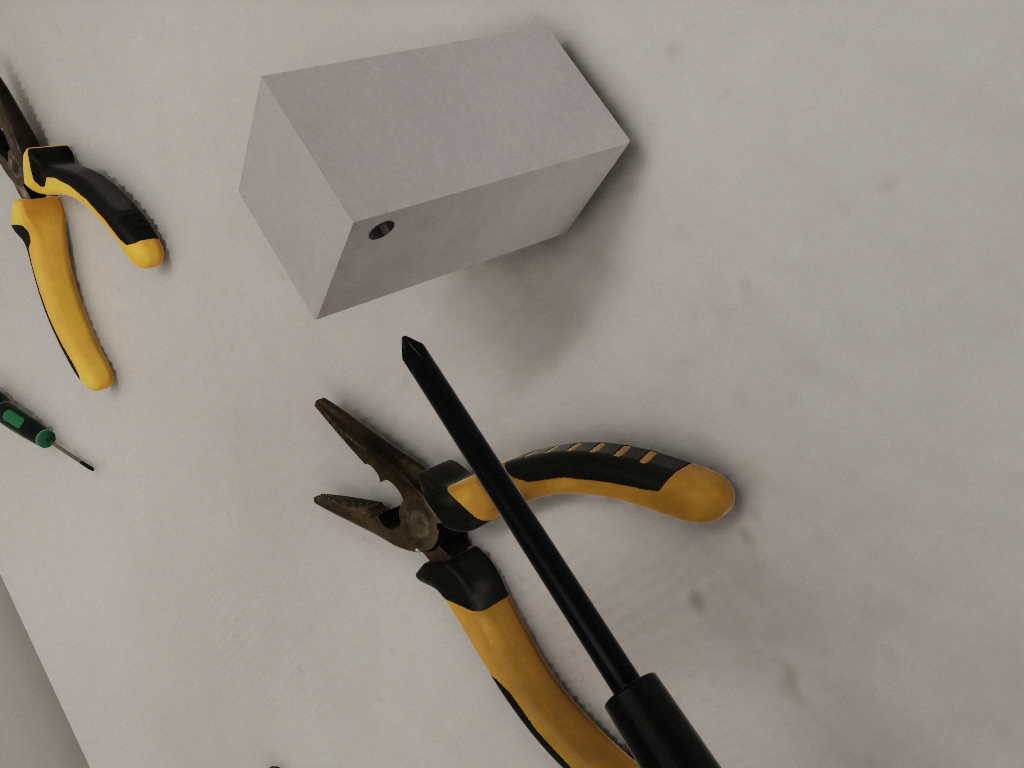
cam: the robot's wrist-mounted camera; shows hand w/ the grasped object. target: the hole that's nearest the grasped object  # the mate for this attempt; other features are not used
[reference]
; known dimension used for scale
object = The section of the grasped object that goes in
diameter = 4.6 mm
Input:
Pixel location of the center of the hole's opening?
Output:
x=381, y=230
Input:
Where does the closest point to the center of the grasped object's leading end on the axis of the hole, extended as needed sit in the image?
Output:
x=436, y=317
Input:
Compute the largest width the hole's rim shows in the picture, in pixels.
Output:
30 px
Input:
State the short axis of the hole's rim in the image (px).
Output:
13 px
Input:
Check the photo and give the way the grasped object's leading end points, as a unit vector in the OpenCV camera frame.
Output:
[-0.50, -0.73, 0.46]
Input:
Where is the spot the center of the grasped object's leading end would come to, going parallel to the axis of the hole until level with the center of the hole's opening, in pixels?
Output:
x=349, y=249
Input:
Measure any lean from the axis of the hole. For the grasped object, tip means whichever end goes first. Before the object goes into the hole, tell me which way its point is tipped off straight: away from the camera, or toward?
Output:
Away
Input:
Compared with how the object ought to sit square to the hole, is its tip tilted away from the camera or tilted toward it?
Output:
Away from the camera
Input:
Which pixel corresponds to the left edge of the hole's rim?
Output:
x=368, y=238
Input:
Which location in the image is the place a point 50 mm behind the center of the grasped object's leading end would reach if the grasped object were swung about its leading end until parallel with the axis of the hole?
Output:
x=555, y=582
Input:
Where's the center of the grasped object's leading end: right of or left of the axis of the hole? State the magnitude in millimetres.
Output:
Left, 6.8 mm
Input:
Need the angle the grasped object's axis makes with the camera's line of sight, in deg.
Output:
56 deg
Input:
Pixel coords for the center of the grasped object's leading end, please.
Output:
x=403, y=337
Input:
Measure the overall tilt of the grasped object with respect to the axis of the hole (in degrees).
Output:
15 deg
